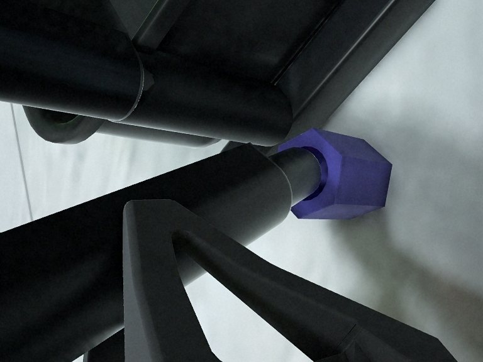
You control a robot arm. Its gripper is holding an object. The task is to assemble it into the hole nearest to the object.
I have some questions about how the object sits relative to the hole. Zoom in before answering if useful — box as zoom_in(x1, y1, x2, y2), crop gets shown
zoom_in(140, 60, 380, 300)
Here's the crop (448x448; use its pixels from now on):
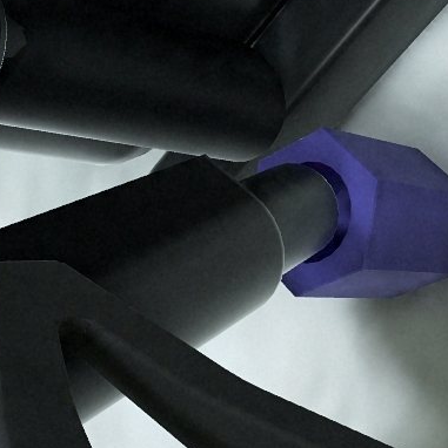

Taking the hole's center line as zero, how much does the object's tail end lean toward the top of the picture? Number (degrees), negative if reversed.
-17

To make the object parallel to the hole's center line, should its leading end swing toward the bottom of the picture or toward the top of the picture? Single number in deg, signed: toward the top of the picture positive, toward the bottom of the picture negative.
-17

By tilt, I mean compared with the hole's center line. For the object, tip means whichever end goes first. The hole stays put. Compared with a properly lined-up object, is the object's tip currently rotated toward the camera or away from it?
The tip is rotated 12° away from the camera.

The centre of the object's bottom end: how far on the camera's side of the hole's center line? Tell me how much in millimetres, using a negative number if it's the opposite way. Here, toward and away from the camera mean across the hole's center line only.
+0.5

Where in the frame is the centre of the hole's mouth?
x=307, y=212

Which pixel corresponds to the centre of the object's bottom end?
x=296, y=208

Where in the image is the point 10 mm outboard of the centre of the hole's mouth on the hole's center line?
x=281, y=209

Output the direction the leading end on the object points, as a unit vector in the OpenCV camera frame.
[0.53, -0.25, 0.81]

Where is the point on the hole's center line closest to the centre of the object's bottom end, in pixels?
x=294, y=210

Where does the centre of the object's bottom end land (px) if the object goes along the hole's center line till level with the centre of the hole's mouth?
x=309, y=210

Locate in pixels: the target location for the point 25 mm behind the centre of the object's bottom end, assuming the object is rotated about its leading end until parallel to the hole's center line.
x=224, y=199

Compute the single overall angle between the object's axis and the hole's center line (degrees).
20
